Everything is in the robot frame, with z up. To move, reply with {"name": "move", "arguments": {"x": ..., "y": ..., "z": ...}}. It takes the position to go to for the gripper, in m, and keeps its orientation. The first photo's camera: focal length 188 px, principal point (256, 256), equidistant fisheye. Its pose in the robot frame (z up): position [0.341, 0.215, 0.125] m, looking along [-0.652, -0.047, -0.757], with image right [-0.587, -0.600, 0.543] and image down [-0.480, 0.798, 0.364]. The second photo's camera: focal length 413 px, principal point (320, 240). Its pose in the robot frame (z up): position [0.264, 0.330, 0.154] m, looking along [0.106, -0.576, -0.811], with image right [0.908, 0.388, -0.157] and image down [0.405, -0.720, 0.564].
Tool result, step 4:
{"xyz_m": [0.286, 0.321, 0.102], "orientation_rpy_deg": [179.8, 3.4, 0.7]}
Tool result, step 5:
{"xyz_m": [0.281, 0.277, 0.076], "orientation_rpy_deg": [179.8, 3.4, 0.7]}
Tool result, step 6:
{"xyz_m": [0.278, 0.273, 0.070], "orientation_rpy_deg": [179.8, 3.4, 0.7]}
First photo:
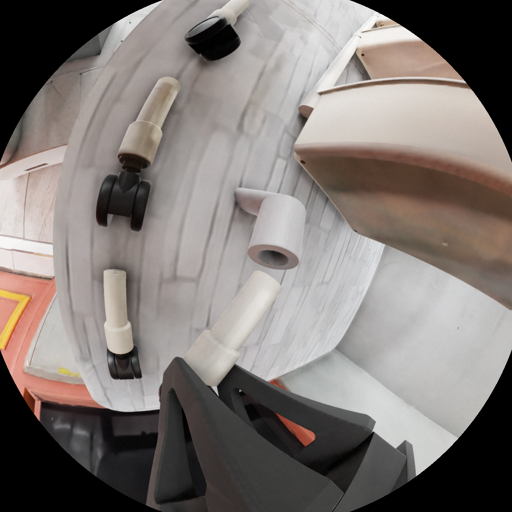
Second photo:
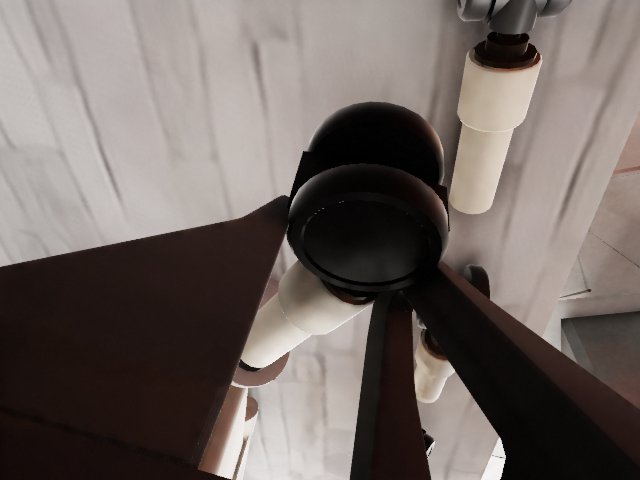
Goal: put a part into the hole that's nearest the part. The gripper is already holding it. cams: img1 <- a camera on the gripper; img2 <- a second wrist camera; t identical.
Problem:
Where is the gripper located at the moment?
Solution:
[0.278, 0.273, 0.070]

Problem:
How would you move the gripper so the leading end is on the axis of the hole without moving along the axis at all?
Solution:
{"name": "move", "arguments": {"x": 0.278, "y": 0.273, "z": 0.070}}

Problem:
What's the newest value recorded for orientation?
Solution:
[179.8, 3.4, 0.7]

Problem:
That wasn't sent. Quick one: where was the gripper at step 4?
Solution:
[0.286, 0.321, 0.102]
